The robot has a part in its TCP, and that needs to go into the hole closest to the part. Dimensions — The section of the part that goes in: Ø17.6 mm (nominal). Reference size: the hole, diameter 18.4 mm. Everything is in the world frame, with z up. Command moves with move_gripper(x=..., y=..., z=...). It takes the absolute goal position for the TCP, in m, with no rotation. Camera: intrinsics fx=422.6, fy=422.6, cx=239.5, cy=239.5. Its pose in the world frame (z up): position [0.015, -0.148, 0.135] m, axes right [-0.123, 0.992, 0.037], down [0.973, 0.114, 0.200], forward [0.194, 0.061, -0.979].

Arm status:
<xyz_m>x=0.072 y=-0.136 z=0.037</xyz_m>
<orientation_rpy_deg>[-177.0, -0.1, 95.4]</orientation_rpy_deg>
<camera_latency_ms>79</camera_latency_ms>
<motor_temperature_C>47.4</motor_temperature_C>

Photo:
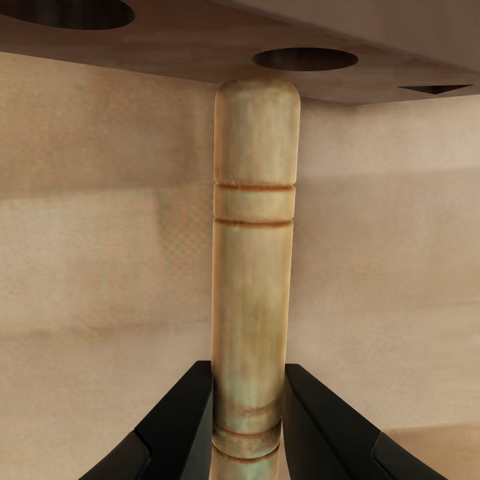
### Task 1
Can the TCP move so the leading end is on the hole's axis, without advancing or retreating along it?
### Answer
move_gripper(x=0.071, y=-0.129, z=0.048)
